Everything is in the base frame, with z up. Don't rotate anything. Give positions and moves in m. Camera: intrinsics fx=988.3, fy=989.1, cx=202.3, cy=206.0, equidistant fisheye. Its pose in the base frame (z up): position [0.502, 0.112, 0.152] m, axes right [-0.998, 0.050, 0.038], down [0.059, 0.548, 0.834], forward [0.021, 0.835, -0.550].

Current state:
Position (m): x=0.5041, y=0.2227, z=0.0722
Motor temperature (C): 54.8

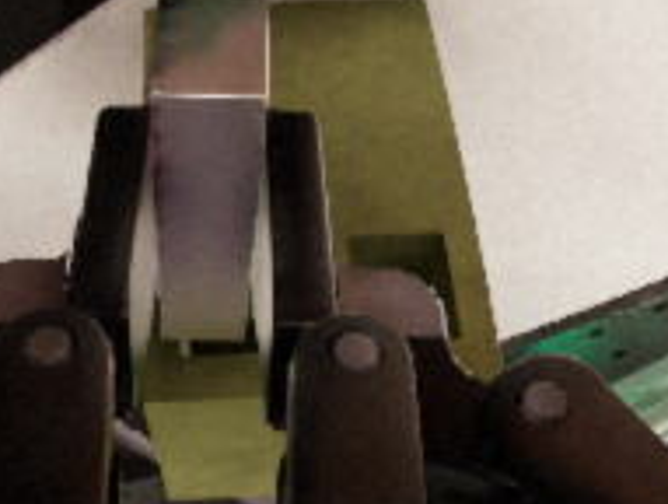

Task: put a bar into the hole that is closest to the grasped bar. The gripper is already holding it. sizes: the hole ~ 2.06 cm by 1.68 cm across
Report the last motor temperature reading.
54.8 C
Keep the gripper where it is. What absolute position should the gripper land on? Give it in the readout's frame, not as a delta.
x=0.5041, y=0.2227, z=0.0722
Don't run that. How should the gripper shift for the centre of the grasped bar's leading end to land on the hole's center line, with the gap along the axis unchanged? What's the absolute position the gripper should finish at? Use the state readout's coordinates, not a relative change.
x=0.5000, y=0.2227, z=0.0709
